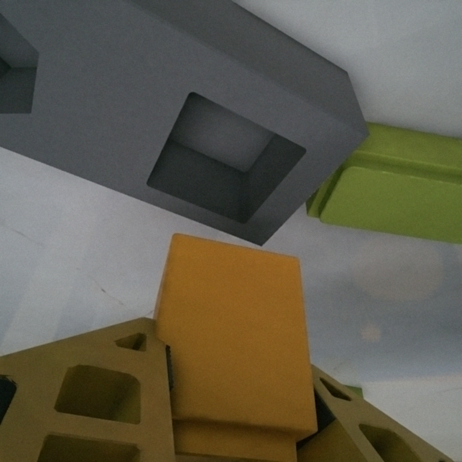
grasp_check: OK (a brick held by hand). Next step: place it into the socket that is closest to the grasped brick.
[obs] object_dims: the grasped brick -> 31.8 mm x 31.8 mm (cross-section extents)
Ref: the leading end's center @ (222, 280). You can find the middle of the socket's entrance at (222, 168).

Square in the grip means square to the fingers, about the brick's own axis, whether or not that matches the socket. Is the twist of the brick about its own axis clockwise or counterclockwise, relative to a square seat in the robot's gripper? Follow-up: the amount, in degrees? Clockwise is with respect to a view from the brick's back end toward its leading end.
13 deg counterclockwise
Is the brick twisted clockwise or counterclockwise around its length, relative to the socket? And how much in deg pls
12 deg counterclockwise
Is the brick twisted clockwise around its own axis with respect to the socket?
no
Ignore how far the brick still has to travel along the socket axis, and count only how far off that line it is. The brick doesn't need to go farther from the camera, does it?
No, it doesn't.
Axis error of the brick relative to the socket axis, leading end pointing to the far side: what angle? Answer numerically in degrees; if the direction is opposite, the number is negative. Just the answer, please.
-1
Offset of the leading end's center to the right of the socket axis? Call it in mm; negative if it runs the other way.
2.5
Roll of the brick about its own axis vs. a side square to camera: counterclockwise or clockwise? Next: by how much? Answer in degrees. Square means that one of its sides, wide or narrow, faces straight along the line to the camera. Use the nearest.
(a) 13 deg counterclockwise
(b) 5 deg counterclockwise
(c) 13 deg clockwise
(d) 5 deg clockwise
c
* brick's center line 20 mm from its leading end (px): (217, 352)
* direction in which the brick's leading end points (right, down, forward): [0.04, -0.75, 0.66]
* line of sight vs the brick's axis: 57 deg
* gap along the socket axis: 25.2 mm
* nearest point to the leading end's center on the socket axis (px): (215, 236)
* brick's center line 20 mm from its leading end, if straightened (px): (217, 351)
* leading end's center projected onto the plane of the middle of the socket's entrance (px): (227, 213)
